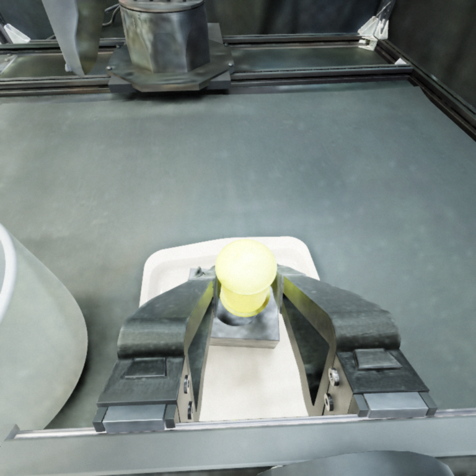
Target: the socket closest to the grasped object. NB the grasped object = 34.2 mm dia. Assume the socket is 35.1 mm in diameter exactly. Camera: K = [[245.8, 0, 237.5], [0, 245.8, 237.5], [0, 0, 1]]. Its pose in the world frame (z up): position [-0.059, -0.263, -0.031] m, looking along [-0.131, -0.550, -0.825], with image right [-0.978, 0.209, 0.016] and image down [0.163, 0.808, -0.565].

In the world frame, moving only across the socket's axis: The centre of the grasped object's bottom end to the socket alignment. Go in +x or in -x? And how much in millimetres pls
5.9 mm +x

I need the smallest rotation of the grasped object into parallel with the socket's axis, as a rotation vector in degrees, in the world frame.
[2, -2, 0]

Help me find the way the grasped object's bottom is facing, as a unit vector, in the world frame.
[-0.03, -0.03, -1.00]

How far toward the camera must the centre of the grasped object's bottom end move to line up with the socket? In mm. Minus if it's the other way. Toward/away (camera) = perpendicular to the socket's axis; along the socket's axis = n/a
1.9

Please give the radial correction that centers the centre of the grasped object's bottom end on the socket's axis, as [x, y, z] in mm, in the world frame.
[5.9, 0.3, 0.0]

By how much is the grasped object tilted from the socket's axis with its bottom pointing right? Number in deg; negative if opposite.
1

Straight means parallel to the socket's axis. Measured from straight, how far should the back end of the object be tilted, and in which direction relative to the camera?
2°, away from the camera

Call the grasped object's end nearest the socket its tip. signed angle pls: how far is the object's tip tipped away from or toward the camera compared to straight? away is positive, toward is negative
+2°

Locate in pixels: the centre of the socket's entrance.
(236, 301)

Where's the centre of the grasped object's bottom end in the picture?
(244, 291)

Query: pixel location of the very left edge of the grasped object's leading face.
(219, 290)

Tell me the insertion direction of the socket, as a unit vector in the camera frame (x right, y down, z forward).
[-0.02, 0.57, 0.82]

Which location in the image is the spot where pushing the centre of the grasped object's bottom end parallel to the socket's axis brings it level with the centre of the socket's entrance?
(243, 299)

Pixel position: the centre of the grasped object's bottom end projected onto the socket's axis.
(236, 293)

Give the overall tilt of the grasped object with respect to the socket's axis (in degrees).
3
